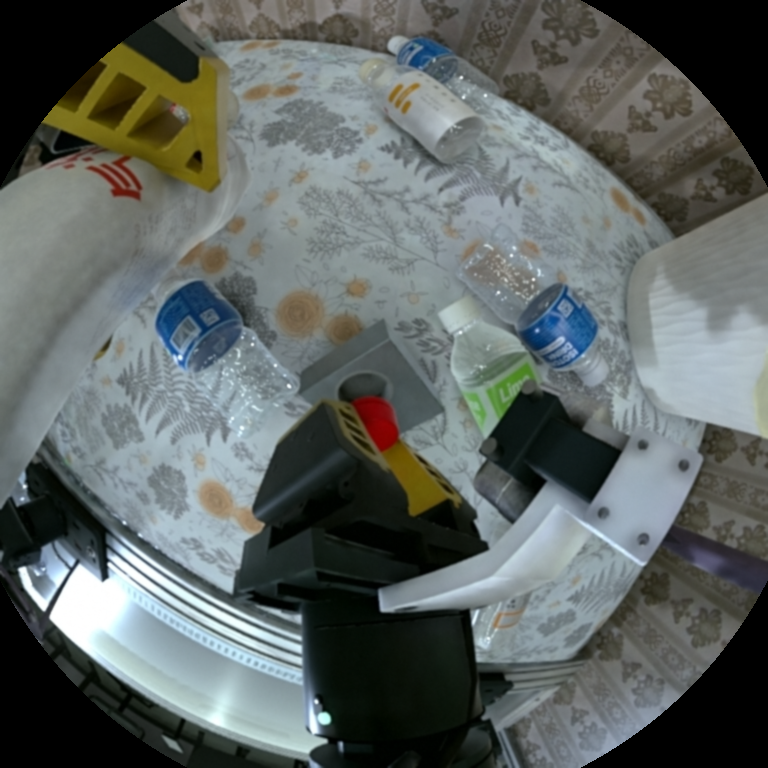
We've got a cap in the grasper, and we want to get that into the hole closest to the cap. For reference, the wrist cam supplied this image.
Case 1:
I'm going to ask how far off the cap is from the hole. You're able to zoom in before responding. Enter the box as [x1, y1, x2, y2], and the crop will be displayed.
[300, 350, 410, 460]
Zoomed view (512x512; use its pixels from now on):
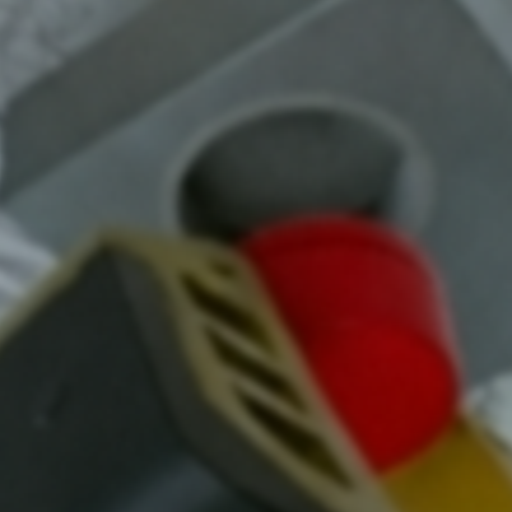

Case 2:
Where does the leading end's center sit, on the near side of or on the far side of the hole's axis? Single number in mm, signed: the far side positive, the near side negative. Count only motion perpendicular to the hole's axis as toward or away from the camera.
-0.5

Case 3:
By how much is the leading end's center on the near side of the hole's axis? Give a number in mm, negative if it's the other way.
0.5

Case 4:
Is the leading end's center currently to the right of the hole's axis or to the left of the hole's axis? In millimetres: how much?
right, 0.7 mm
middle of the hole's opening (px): (297, 201)
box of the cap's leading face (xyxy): [196, 216, 439, 391]
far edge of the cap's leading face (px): (330, 390)
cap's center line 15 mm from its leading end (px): (332, 402)
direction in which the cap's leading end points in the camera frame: [-0.14, -0.62, 0.77]

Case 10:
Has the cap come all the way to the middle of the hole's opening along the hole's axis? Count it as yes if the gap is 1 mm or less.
no
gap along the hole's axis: 19.5 mm
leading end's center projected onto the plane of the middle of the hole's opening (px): (302, 198)
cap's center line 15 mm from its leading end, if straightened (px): (333, 407)
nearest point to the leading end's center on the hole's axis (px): (313, 312)
